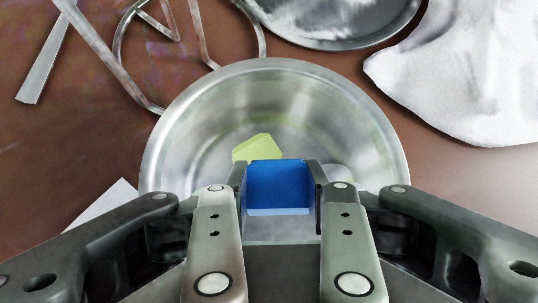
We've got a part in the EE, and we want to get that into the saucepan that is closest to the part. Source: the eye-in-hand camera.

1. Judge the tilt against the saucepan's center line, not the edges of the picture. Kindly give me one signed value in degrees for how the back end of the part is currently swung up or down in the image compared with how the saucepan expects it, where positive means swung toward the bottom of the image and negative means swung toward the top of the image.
-2°
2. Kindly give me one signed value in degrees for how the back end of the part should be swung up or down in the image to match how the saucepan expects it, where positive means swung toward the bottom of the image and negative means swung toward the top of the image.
+2°
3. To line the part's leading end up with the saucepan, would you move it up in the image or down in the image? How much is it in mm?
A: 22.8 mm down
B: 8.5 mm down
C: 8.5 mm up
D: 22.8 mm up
C
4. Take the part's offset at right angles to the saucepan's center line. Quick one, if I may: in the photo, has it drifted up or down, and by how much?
Down, 8.5 mm
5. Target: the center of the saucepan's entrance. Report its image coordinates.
[278, 181]
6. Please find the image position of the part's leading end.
[278, 195]
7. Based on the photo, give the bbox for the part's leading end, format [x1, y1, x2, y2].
[249, 176, 308, 215]
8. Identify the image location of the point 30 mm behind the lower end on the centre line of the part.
[278, 186]
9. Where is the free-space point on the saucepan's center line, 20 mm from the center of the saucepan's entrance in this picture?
[282, 175]
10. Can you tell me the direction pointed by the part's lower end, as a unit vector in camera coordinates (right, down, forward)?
[0.03, 0.28, 0.96]
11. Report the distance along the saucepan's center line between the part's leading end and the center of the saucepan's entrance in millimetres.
Unclear when looking along the axis: probably 0 to 8 mm. A look from the side would settle it.
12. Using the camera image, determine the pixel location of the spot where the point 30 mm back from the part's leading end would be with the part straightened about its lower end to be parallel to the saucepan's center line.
[284, 188]
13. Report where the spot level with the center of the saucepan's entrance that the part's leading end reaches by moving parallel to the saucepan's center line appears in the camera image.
[277, 196]
